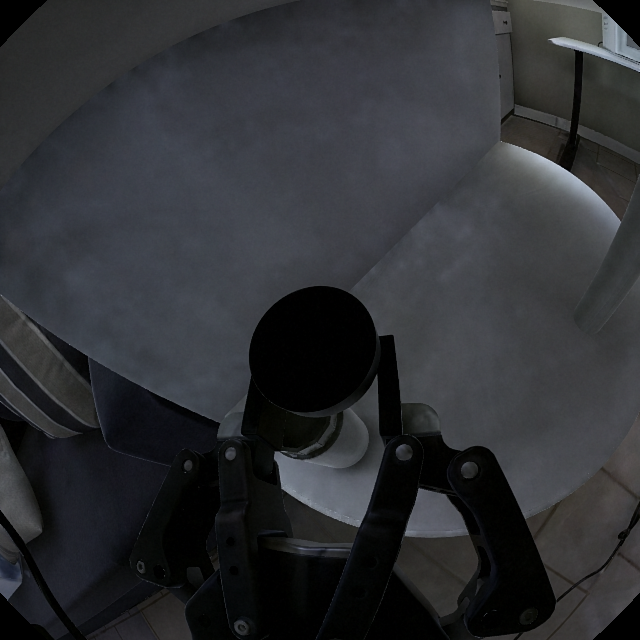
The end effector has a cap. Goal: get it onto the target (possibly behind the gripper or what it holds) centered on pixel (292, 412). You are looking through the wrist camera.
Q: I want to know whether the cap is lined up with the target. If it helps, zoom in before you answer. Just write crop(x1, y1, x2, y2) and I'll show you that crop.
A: crop(150, 160, 470, 480)
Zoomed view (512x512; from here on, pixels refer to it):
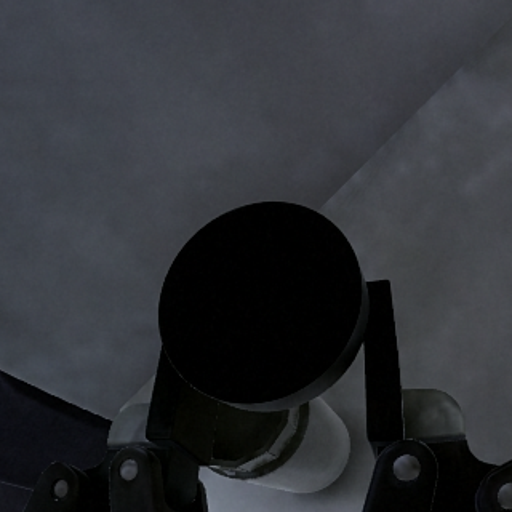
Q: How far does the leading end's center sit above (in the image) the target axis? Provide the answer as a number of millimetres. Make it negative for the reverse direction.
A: +10.7
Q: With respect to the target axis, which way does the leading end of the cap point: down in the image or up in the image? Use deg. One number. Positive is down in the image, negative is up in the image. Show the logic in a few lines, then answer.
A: Leading end at [269, 312]
10 mm back along its center line: [254, 295]
If it were straight, that would be at [254, 292]
The difference has a component of 3.5 px down in the image
At about 4.23 px/mm, that's 3.5 / 4.23 = 0.8 mm
Its tail end leans asin(0.8 / 10) = 5° that way, so its leading end points up in the image
Answer: -5
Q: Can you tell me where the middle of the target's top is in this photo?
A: [228, 403]
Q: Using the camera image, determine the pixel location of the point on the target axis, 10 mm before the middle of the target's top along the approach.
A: [213, 395]
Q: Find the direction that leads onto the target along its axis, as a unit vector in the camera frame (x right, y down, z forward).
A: [0.32, 0.52, 0.79]
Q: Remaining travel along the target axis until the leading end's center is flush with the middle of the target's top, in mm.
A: 34.5 mm
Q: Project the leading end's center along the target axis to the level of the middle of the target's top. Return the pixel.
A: [307, 361]
